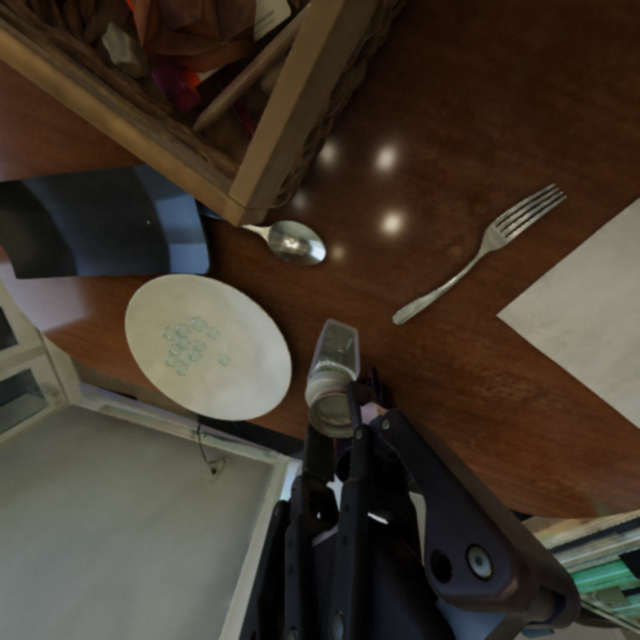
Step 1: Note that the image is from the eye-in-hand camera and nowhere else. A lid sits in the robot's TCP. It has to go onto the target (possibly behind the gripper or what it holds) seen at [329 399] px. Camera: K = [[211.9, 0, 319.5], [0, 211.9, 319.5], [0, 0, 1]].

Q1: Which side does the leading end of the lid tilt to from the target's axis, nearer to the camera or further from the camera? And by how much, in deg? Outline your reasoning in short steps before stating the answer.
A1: If it were straight, the lid would be seen about 47° from end-on
It's seen about 45° from end-on
Its back end leans 47 - 45 = 2° nearer to the camera, so its leading end points further from the camera
So: 2 deg further
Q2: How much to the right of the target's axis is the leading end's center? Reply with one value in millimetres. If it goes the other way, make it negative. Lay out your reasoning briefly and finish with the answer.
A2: Leading end at [338, 405], target at [329, 399]
Gap along the axis ≈ 6.3 mm
Pushed straight on, it lands at [338, 399]
Its miss has a component of 9.2 px to the right
Scale that way ≈ 1.26 px/mm
Offset = 9.2 / 1.26 = 7.3 mm
So: 7.3
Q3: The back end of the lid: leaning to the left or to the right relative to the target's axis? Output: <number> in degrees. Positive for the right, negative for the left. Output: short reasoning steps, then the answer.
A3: Leading end at [338, 405]
10 mm back along its center line: [338, 415]
If it were straight, that would be at [337, 416]
The difference has a component of 0.8 px to the right
At about 1.39 px/mm, that's 0.8 / 1.39 = 0.6 mm
Its back end leans asin(0.6 / 10) = 3° that way, so its leading end points to the left
So: 3
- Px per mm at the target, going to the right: 1.3
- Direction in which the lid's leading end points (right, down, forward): [0.08, -0.39, 0.92]
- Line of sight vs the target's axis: 46 deg
